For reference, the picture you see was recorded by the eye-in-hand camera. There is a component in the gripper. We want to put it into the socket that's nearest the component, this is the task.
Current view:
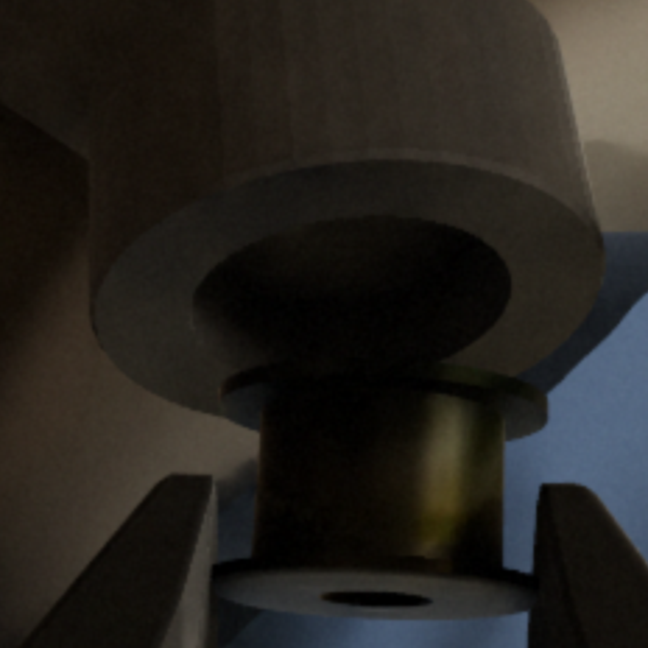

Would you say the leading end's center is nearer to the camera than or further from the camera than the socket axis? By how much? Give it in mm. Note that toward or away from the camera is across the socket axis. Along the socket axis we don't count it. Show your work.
Leading end at (383,398), socket at (351,305)
Gap along the axis ≈ 11.1 mm
Pushed straight in, it lands at (365,245)
Its miss has a component of 58.1 px nearer to the camera
Scale that way ≈ 7.7 px/mm
Offset = 58.1 / 7.7 = 7.5 mm
So: Nearer, 7.5 mm
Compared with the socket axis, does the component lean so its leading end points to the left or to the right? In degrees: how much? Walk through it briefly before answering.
Leading end at (383,398)
10 mm back along its center line: (376,568)
If it were straight, that would be at (402,556)
The difference has a component of 26.4 px to the left
At about 17.0 px/mm, that's 26.4 / 17.0 = 1.6 mm
Its rear end leans asin(1.6 / 10) = 9° that way, so its leading end points to the right
So: Right, 9 degrees
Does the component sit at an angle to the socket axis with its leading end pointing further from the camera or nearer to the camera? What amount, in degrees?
Nearer, 14 degrees
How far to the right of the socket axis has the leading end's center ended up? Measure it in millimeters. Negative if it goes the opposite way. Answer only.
1.4
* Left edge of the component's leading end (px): (219,393)
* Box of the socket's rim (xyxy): [188, 216, 510, 383]
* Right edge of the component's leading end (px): (548,404)
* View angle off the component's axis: 77 degrees
